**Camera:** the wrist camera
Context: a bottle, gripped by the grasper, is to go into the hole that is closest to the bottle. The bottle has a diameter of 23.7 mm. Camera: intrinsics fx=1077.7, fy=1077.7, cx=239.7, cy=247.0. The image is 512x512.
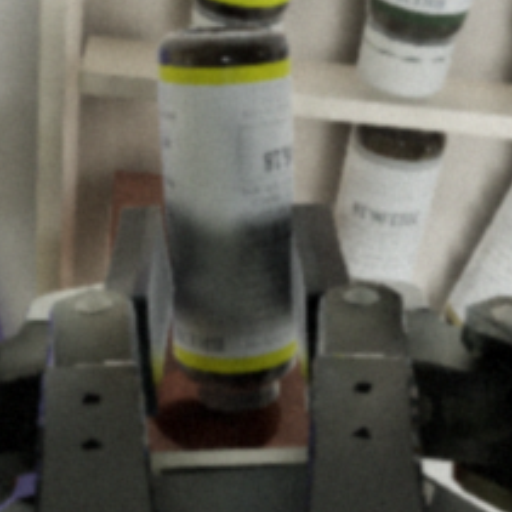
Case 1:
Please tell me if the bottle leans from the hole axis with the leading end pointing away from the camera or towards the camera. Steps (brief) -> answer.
If it were straight, the bottle would be seen about 49° from end-on
It's seen about 65° from end-on
Its tail end leans 65 - 49 = 16° away from the camera, so its leading end points towards the camera
Answer: towards
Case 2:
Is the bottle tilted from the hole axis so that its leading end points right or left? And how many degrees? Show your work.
Leading end at [237, 393]
50 mm back along its center line: [226, 138]
If it were straight, that would be at [278, 169]
The difference has a component of 57.3 px left
At about 5.75 px/mm, that's 57.3 / 5.75 = 10.0 mm
Its tail end leans asin(10.0 / 50) = 12° that way, so its leading end points right
Answer: right, 12°
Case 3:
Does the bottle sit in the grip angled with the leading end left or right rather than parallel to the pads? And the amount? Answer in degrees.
0°
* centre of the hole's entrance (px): [215, 408]
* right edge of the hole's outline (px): [281, 420]
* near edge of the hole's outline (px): [206, 455]
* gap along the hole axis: 6.0 mm
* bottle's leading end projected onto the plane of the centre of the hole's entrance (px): [233, 416]
